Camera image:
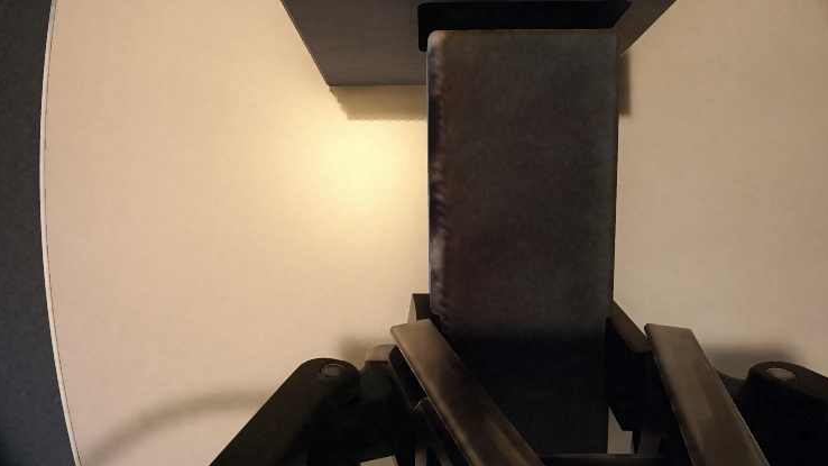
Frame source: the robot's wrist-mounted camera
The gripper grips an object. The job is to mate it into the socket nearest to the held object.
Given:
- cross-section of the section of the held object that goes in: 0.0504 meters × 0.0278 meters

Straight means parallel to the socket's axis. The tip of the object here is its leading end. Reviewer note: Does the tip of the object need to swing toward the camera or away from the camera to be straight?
The tip needs to swing 8° away from the camera.

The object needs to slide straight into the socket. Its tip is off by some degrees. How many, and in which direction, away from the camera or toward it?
8 degrees, toward the camera.

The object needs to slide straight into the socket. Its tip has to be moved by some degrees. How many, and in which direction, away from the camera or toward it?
8 degrees, away from the camera.

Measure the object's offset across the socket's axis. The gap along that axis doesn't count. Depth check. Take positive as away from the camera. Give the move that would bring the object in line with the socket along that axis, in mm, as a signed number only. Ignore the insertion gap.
-2.0

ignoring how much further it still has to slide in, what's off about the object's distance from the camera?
it's too far

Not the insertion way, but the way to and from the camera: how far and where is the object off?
2.0 mm too far from the camera
